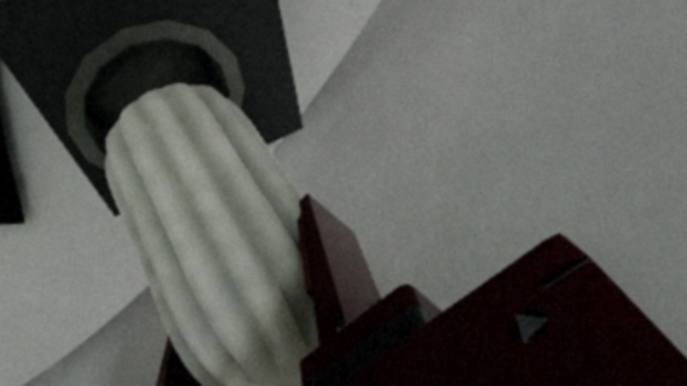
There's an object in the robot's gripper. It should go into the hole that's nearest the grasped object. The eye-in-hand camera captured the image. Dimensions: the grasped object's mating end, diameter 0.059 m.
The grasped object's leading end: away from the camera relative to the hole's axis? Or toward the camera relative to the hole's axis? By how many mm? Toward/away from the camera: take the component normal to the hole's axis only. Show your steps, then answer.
Leading end at (166, 128), hole at (159, 109)
Gap along the axis ≈ 6.9 mm
Pushed straight in, it lands at (161, 118)
Its miss has a component of 9.6 px away from the camera
Scale that way ≈ 2.06 px/mm
Offset = 9.6 / 2.06 = 4.7 mm
Answer: Away, 4.7 mm
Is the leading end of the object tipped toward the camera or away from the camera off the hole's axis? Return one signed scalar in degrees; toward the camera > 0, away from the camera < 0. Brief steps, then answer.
If it were straight, the object would be seen about 39° from end-on
It's seen about 48° from end-on
Its back end leans 48 - 39 = 9° away from the camera, so its leading end points toward the camera
Answer: 9
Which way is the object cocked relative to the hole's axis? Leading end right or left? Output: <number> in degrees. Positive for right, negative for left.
-2
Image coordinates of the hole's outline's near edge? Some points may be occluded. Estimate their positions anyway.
(129, 45)
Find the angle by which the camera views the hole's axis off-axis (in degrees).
37°
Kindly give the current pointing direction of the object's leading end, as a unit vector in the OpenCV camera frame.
[-0.45, -0.76, 0.46]
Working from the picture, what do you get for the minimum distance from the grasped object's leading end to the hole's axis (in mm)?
4.8 mm
